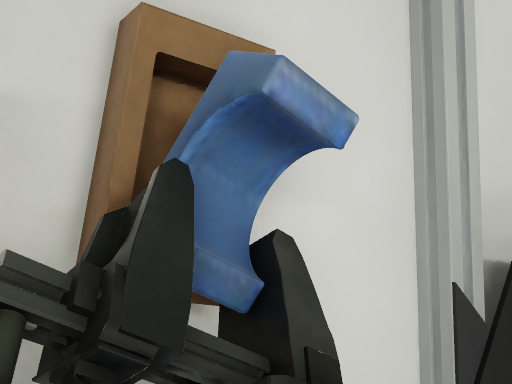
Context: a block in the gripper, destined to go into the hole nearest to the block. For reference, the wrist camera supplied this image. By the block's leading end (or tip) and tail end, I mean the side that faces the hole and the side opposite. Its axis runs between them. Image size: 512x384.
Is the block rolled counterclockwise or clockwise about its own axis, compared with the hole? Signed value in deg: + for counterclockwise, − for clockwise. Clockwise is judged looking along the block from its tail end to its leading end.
-16
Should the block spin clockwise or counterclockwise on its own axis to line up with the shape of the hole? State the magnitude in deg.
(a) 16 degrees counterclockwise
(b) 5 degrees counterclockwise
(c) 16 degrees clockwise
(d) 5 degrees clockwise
a
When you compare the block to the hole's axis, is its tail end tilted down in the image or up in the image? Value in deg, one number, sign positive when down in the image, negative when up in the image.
16
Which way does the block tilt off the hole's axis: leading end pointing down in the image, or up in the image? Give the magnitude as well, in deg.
up, 16 degrees
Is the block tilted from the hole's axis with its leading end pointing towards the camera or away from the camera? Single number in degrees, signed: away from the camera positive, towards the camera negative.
5
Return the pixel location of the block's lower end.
(214, 167)
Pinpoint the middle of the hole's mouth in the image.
(186, 159)
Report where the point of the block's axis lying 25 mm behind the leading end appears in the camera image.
(255, 188)
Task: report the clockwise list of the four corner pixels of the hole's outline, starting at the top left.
(156, 50), (243, 78), (215, 264), (122, 250)
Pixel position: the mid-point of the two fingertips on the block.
(205, 221)
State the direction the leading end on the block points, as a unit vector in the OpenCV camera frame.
[-0.47, -0.24, 0.85]
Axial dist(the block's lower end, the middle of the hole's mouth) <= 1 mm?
no
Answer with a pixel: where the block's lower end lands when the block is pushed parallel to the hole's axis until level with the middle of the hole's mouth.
(188, 171)
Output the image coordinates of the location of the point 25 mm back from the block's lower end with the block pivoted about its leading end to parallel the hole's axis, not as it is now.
(258, 160)
